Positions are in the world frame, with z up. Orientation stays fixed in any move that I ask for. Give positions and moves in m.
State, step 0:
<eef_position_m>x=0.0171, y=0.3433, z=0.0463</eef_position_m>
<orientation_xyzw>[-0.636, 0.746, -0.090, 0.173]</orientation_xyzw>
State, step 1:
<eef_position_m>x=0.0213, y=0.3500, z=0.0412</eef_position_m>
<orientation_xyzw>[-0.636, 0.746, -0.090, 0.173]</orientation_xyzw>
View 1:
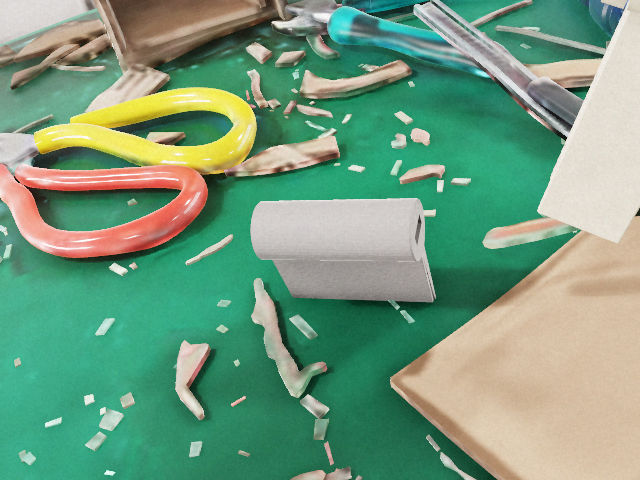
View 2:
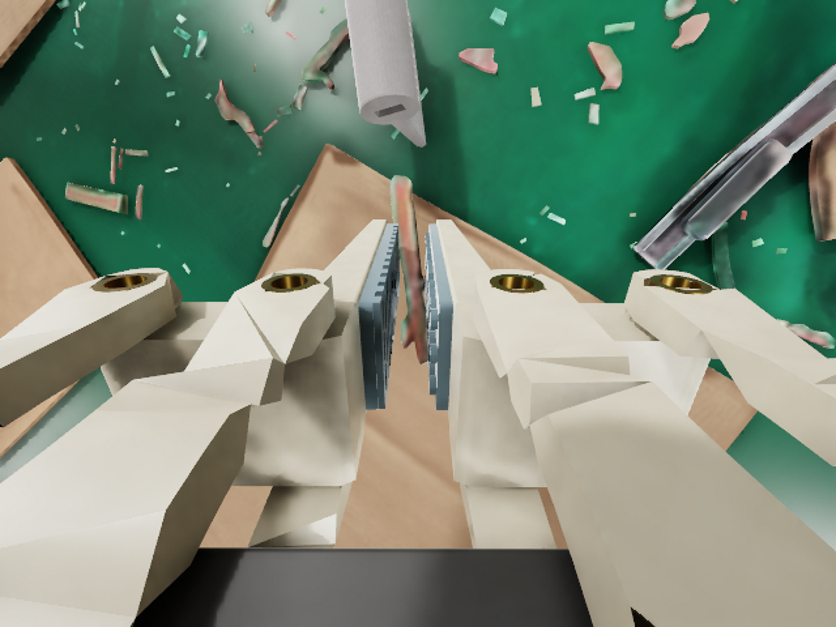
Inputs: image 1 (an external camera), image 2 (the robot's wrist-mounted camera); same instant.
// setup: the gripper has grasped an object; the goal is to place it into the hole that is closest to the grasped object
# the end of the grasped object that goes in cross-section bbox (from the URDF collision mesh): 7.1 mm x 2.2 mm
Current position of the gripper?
x=0.0213, y=0.3500, z=0.0412

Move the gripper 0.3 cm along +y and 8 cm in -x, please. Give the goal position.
x=-0.0587, y=0.3530, z=0.0412

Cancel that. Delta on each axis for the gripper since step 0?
x=0.0042, y=0.0067, z=-0.0051
